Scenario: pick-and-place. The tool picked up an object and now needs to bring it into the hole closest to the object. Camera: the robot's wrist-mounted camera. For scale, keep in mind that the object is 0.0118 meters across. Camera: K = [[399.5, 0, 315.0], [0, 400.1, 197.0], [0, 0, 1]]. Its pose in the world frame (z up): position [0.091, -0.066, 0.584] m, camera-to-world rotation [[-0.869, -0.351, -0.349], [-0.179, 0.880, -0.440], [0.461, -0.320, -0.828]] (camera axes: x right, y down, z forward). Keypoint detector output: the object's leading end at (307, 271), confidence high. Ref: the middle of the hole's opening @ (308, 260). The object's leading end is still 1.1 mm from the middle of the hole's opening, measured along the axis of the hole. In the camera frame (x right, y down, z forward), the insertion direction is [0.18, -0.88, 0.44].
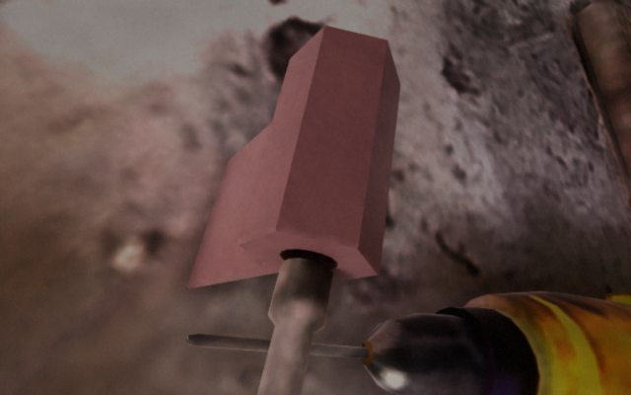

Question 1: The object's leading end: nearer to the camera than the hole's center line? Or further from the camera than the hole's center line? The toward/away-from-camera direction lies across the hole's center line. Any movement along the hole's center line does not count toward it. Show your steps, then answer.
Leading end at (307, 271), hole at (308, 260)
Gap along the axis ≈ 1.1 mm
Pushed straight in, it lands at (308, 266)
Its miss has a component of 6.2 px further from the camera
Scale that way ≈ 1.34 px/mm
Offset = 6.2 / 1.34 = 4.6 mm
Answer: further

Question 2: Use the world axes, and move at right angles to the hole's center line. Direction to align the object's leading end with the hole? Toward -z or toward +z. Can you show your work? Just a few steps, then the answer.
Move to the right ≈ -0.2 mm, along [-0.92, 0.00, 0.40]
Move further from the camera ≈ -4.6 mm, along [-0.40, 0.00, -0.92]
z: -0.2 × 0.4 + -4.6 × -0.92 = 4.2 mm
Answer: +z

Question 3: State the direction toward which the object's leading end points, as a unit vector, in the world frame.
[-0.09, -0.99, -0.13]

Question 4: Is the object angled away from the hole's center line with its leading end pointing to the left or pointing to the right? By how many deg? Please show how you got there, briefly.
Leading end at (307, 271)
20 mm back along its center line: (286, 364)
If it were straight, that would be at (288, 367)
The difference has a component of 2.6 px to the left
At about 5.09 px/mm, that's 2.6 / 5.09 = 0.5 mm
Its back end leans asin(0.5 / 20) = 1° that way, so its leading end points to the right
Answer: right, 1°

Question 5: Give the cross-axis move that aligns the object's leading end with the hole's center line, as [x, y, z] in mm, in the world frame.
[2.0, 0.0, 4.2]

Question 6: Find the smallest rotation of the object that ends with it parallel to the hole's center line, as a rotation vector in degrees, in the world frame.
[-7, 0, 5]

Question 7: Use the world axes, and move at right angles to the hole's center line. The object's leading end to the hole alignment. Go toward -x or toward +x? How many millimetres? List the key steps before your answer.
Move to the right ≈ -0.2 mm, along [-0.92, 0.00, 0.40]
Move further from the camera ≈ -4.6 mm, along [-0.40, 0.00, -0.92]
x: -0.2 × -0.92 + -4.6 × -0.4 = 2.0 mm
Answer: +x, 2.0 mm

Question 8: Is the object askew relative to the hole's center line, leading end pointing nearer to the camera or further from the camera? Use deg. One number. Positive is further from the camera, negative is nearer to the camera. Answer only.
9

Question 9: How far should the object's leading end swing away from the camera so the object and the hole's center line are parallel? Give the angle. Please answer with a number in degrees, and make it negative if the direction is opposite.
-9

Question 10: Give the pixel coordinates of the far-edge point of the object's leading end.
(305, 281)

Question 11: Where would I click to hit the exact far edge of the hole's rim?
(307, 268)

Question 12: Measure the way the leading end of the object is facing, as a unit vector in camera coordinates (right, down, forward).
[0.19, -0.80, 0.57]

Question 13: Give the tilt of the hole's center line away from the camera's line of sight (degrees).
73°
